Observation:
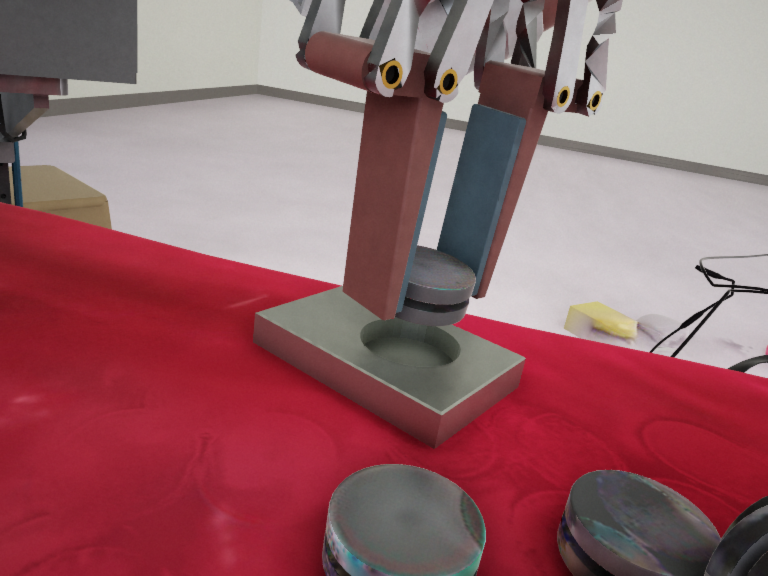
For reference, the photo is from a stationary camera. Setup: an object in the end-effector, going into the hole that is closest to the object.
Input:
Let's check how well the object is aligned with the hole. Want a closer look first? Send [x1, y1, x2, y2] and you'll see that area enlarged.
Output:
[310, 240, 480, 410]
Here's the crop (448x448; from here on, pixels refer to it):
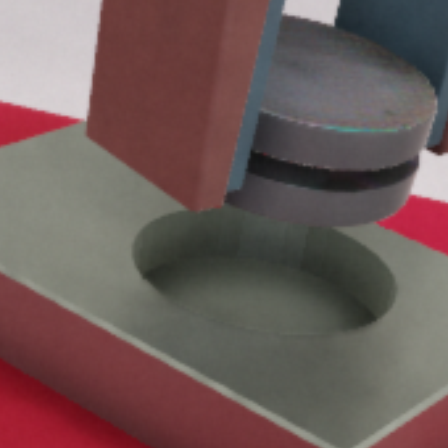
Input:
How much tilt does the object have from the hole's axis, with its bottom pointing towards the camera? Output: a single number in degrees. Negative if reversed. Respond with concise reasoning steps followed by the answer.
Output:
If it were straight, the object would be seen about 67° from end-on
It's seen about 64° from end-on
Its back end leans 67 - 64 = 3° nearer to the camera, so its bottom points further from the camera
So: -3
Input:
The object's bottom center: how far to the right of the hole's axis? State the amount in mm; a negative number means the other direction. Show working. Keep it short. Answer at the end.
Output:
Bottom at (280, 158), hole at (264, 266)
Gap along the axis ≈ 14.7 mm
Pushed straight in, it lands at (261, 263)
Its miss has a component of 3.8 px to the left
Scale that way ≈ 7.85 px/mm
Offset = 3.8 / 7.85 = 0.5 mm
So: -0.5
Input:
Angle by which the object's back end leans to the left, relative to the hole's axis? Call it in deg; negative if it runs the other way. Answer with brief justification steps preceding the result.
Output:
Bottom at (280, 158)
10 mm back along its center line: (300, 87)
If it were straight, that would be at (293, 84)
The difference has a component of 6.6 px to the right
At about 8.23 px/mm, that's 6.6 / 8.23 = 0.8 mm
Its back end leans asin(0.8 / 10) = 5° that way, so its bottom points to the left
So: -5
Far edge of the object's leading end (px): (290, 106)
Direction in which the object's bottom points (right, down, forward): [-0.22, 0.88, 0.43]
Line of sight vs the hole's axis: 64°
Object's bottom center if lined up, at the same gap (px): (283, 160)
